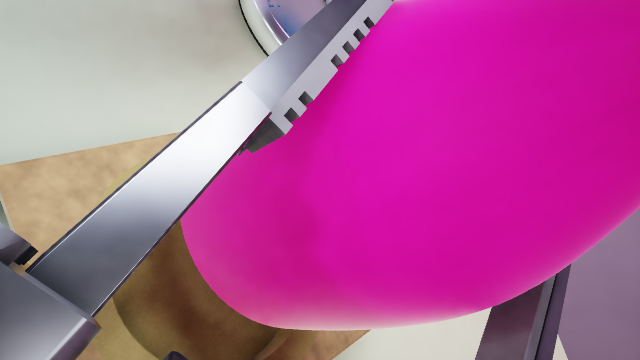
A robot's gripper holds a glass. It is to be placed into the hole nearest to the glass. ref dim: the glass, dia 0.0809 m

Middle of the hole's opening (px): (223, 260)
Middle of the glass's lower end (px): (294, 205)
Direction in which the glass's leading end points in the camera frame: [-0.59, 0.25, 0.76]
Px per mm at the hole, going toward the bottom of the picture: 2.5
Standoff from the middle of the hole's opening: 39.9 mm
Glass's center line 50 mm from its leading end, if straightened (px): (388, 138)
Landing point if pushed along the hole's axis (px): (249, 237)
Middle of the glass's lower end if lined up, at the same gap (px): (265, 231)
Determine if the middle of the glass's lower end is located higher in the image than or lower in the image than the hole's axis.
Higher
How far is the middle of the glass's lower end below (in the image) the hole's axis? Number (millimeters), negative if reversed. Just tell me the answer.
-11.7
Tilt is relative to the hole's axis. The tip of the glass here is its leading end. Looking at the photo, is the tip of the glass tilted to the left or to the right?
To the left.
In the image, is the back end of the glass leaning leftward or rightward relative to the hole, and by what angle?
Rightward, 5°
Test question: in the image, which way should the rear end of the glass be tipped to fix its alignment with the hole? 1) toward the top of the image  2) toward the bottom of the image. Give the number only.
1
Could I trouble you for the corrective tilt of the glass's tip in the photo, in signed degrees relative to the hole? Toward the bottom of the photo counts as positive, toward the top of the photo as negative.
+7°
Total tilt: 9°
